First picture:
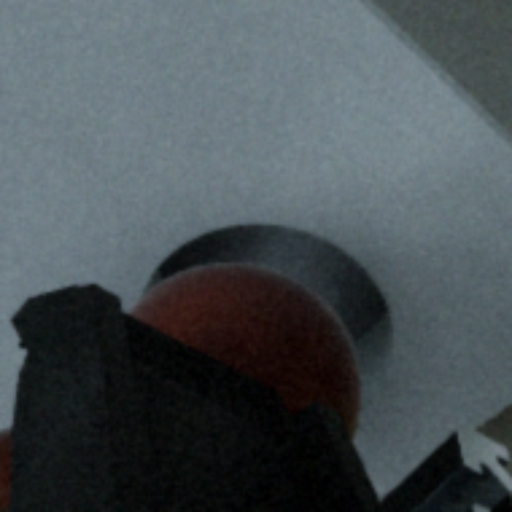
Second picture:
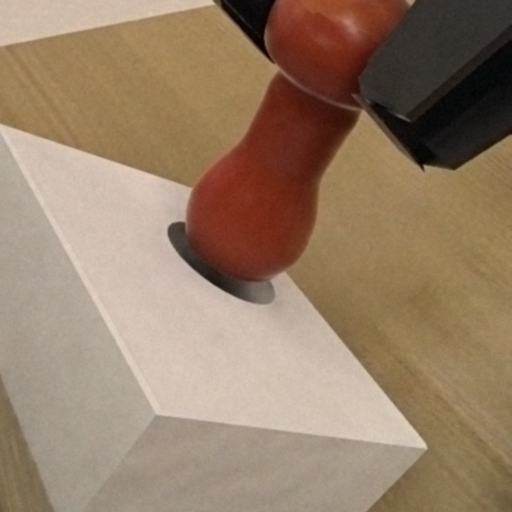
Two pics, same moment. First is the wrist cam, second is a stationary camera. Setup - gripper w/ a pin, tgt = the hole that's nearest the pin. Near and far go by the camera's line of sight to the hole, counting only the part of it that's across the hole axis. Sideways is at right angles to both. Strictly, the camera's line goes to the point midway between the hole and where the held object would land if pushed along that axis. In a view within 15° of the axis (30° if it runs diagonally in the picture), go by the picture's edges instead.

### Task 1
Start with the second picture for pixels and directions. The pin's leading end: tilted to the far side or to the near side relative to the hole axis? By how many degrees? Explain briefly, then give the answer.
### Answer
If it were straight, the pin would be seen about 71° from end-on
It's seen about 57° from end-on
Its back end leans 71 - 57 = 14° to the near side, so its leading end points to the far side
Answer: far side, 14°
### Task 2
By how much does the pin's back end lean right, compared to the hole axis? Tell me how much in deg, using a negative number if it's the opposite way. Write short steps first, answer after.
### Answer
Leading end at (233, 246)
50 mm back along its center line: (352, 31)
If it were straight, that would be at (388, 35)
The difference has a component of 30.1 px left
At about 5.71 px/mm, that's 30.1 / 5.71 = 5.3 mm
Its back end leans asin(5.3 / 50) = 6° that way, so its leading end points right
Answer: -6
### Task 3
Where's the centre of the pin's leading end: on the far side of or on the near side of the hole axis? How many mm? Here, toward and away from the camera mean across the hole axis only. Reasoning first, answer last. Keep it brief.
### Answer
The second picture: leading end at (233, 246), hole at (221, 261)
The first picture: leading end at (257, 361), hole at (262, 338)
Let g be the gap along the axis, d the offset away from the second picture's camera, and s the offset to the right in the second picture
s ≈ 0.2 mm
In the second picture it looks 4.0 mm out along the axis: 0.94 g + 0.34 d = 4.0
In the first picture it looks -0.1 mm across the axis (right is positive): 0.99 d + 0.14 s = -0.1
Solving: g = 4.3 mm, d = -0.1 mm
Answer: near side, 0.1 mm
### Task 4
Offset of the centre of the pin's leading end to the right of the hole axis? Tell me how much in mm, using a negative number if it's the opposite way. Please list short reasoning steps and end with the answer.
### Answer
Leading end at (233, 246), hole at (221, 261)
Gap along the axis ≈ 4.3 mm
Pushed straight in, it lands at (222, 262)
Its miss has a component of 0.8 px right
Scale that way ≈ 4.83 px/mm
Offset = 0.8 / 4.83 = 0.2 mm
Answer: 0.2
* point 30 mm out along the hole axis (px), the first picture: (229, 507)
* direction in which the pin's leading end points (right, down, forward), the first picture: [0.43, -0.43, 0.79]
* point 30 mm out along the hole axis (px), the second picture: (307, 143)
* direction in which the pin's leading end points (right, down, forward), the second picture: [-0.30, 0.72, 0.62]
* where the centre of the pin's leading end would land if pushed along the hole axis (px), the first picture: (261, 339)
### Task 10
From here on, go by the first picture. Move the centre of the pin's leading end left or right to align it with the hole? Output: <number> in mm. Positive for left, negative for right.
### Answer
-0.1
